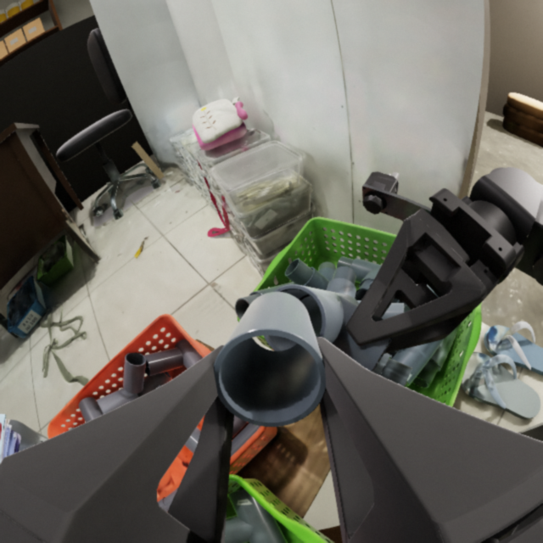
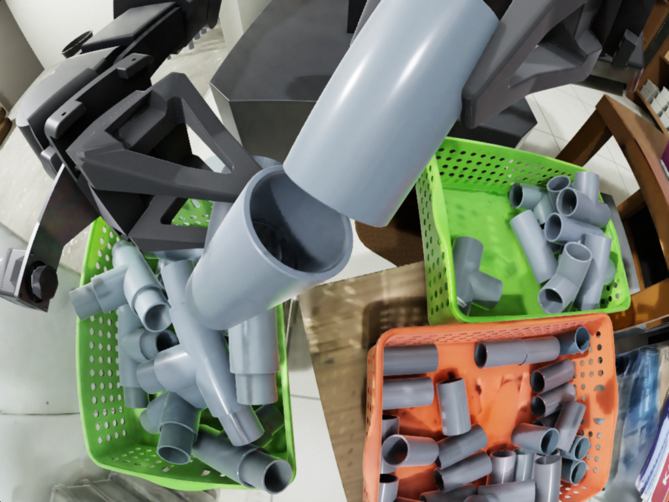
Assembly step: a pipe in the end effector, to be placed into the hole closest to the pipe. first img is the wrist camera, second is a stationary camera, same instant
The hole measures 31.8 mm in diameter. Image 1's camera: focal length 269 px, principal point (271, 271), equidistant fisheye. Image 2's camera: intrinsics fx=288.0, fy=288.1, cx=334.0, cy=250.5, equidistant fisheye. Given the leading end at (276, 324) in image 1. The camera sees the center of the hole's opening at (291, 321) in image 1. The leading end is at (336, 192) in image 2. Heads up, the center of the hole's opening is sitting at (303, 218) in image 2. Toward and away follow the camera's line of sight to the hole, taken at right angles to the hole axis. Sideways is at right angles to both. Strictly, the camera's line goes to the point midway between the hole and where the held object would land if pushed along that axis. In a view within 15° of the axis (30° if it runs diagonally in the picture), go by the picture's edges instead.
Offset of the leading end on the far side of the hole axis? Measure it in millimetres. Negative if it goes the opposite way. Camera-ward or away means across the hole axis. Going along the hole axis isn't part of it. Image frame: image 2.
1
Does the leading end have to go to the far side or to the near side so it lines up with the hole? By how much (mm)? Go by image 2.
1 mm to the near side
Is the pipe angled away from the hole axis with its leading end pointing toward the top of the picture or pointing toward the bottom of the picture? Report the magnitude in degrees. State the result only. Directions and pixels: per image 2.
19° down
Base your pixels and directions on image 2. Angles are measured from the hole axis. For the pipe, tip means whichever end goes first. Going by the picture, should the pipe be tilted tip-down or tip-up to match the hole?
tip-up
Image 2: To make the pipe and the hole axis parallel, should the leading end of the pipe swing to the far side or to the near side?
Far side
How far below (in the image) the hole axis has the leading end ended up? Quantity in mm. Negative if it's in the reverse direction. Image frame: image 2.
0
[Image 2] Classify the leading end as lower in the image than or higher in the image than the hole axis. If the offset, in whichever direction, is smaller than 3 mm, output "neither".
neither
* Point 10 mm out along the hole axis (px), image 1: (282, 321)
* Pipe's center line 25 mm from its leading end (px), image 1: (274, 342)
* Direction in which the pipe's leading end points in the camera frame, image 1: [0.06, -0.09, 0.99]
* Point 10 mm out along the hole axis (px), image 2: (323, 201)
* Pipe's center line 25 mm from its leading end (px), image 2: (388, 107)
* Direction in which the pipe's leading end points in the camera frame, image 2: [-0.49, 0.77, 0.40]
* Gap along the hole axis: 15 mm
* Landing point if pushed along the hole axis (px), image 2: (306, 218)
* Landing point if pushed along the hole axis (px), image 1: (291, 322)
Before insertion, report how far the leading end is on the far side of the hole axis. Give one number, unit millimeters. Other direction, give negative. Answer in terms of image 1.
0
